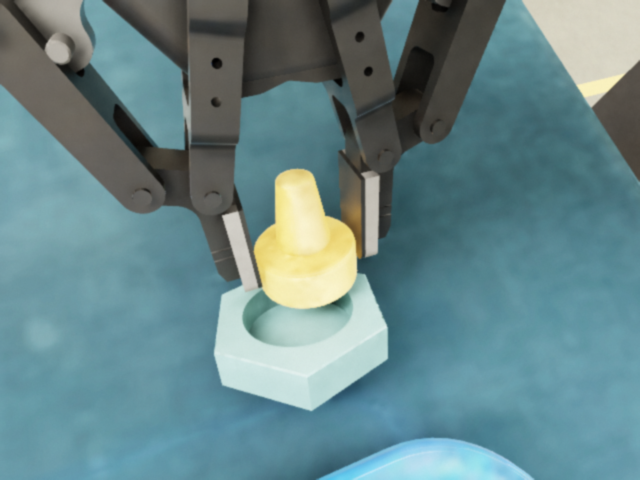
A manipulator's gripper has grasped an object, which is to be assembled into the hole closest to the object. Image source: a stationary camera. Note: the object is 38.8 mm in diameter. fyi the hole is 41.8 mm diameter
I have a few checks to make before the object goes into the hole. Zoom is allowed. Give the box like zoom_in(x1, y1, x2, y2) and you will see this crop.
zoom_in(160, 140, 430, 410)
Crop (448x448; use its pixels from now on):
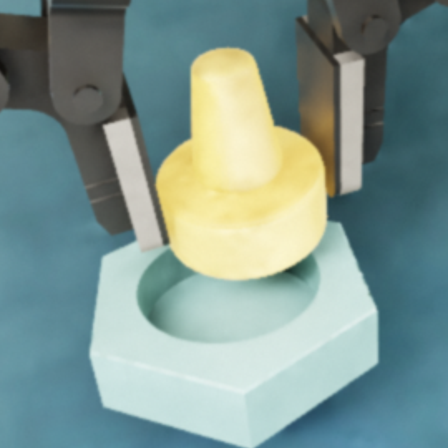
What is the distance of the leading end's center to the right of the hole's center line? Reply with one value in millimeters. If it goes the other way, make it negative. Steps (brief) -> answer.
Leading end at (247, 224), hole at (228, 279)
Gap along the axis ≈ 5.3 mm
Pushed straight in, it lands at (249, 242)
Its miss has a component of 25.0 px right
Scale that way ≈ 4.22 px/mm
Offset = 25.0 / 4.22 = 5.9 mm
Final answer: 5.9
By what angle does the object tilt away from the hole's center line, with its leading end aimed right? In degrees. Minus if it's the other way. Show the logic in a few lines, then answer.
Leading end at (247, 224)
30 mm back along its center line: (231, 121)
If it were straight, that would be at (234, 110)
The difference has a component of 4.5 px left
At about 4.55 px/mm, that's 4.5 / 4.55 = 1.0 mm
Its rear end leans asin(1.0 / 30) = 2° that way, so its leading end points right
Final answer: 2
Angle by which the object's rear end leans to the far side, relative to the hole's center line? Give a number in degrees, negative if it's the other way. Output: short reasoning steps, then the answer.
If it were straight, the object would be seen about 58° from end-on
It's seen about 48° from end-on
Its rear end leans 58 - 48 = 10° to the near side, so its leading end points to the far side
Final answer: -10
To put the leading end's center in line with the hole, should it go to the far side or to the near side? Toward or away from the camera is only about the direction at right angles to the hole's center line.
near side
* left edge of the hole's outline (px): (136, 291)
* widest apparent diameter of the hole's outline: 185 px
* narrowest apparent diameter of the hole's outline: 112 px
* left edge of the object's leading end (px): (168, 236)
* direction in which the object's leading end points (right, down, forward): [0.10, 0.79, 0.60]
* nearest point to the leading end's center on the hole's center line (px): (226, 260)
